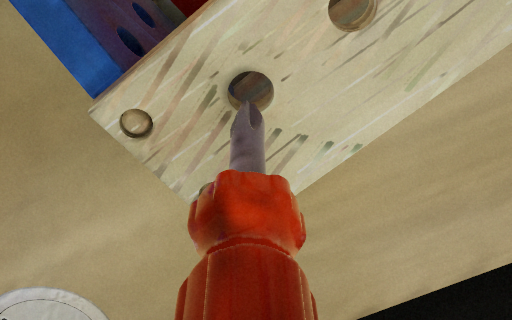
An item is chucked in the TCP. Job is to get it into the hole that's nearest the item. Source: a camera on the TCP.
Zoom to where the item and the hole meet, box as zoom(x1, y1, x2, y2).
zoom(160, 30, 300, 170)
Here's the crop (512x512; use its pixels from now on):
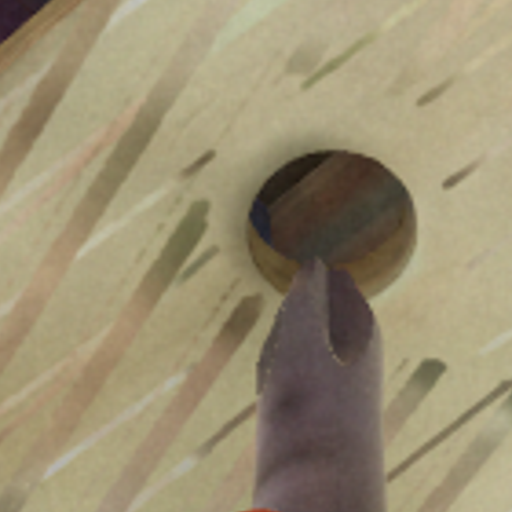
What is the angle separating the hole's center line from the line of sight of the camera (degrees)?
23.0°
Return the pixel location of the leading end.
[321, 282]
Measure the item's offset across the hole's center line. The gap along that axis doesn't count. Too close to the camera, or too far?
Too far.
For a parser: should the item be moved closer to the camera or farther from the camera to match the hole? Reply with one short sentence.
It should be moved closer to the camera.
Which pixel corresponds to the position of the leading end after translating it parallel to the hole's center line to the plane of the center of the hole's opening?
[317, 258]
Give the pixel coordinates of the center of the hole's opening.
[333, 231]
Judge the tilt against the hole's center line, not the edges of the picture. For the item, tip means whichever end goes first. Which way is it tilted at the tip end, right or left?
right
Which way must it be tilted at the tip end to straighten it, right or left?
left
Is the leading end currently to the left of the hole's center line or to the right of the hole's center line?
Left
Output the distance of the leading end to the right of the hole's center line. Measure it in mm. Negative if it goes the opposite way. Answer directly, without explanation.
-1.8
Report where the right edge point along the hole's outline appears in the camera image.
[416, 217]
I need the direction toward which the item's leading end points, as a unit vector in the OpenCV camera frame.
[-0.01, -0.52, 0.86]
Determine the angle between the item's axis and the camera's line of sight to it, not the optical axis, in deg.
25.5°
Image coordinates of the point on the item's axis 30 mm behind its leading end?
[319, 461]
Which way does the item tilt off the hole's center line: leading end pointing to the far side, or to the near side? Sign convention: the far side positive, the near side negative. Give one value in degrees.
-0.8
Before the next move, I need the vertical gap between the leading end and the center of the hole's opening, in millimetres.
5.2 mm
